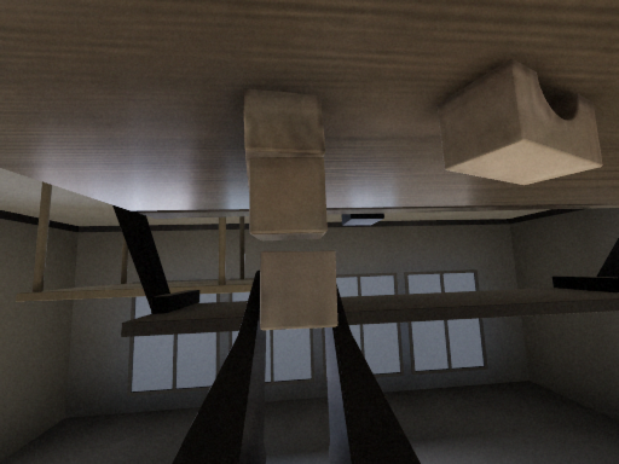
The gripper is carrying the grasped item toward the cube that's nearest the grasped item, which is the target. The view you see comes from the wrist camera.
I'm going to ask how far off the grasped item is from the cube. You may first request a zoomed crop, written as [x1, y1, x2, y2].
[200, 200, 360, 360]
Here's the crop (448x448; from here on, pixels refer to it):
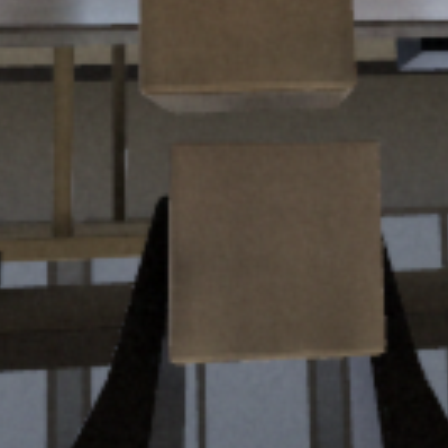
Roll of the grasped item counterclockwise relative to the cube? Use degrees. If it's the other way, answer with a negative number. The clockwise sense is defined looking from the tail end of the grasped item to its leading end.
-5
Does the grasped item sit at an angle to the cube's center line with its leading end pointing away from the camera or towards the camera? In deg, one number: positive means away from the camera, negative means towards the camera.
0
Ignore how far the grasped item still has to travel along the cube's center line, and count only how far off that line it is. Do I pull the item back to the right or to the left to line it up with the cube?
left
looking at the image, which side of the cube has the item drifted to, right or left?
right
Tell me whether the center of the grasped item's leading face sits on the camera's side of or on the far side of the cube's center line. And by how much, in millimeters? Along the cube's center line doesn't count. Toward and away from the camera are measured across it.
Unclear from this view: probably between 4 mm to the camera's side and 15 mm to the far side. A closer look or another angle would help.
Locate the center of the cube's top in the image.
(251, 103)
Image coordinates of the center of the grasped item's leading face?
(266, 147)
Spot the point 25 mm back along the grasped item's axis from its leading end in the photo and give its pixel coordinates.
(268, 313)
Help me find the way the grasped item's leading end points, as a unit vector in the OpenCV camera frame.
[-0.01, -0.99, 0.13]
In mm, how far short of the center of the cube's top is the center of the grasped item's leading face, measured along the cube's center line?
6 mm
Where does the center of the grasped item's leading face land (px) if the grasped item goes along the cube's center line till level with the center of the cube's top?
(265, 106)
